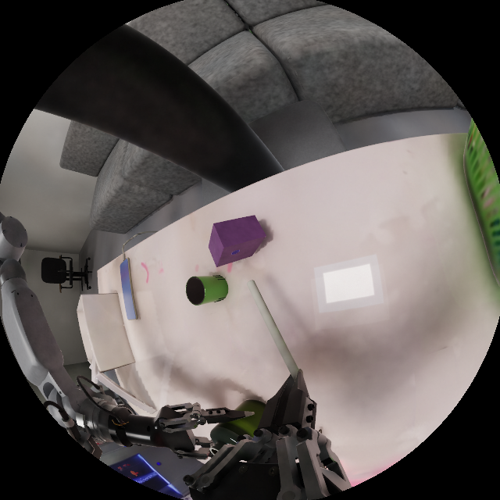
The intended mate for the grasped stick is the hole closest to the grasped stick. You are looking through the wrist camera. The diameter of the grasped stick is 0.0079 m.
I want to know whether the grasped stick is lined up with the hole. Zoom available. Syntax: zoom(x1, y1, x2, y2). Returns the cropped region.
zoom(200, 230, 300, 330)
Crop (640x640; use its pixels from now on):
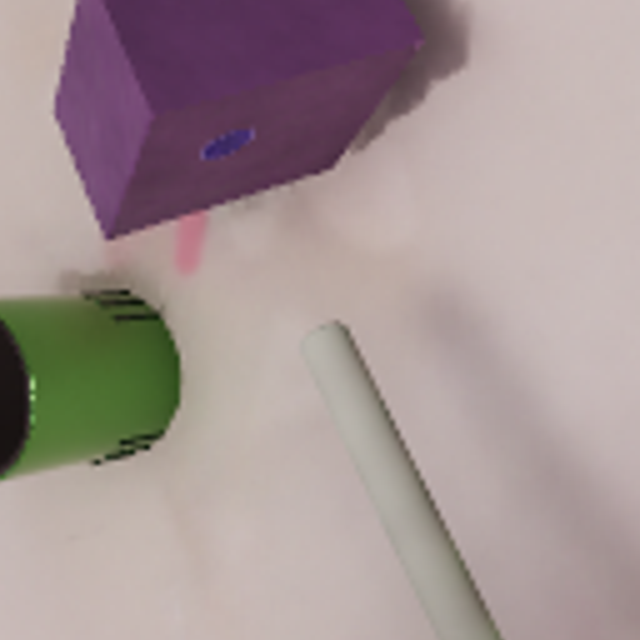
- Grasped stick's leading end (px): (321, 334)
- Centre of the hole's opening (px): (227, 144)
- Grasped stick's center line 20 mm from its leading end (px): (378, 452)
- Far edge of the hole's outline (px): (231, 152)
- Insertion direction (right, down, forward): [-0.42, -0.85, 0.32]
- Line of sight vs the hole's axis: 70°
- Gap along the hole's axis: 34.2 mm
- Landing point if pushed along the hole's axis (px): (229, 139)
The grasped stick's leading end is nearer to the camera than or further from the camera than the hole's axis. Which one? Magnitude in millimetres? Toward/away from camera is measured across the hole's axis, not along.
Unclear from this view: probably between 4.0 mm nearer and 6.0 mm further. A closer look or another angle would help.
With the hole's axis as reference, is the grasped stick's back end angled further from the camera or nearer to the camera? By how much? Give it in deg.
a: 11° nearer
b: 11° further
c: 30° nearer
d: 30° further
a
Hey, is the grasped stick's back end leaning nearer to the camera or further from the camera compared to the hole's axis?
Nearer
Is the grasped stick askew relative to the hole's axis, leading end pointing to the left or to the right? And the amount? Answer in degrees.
0°
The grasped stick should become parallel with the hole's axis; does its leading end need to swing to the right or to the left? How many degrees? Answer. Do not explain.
0°
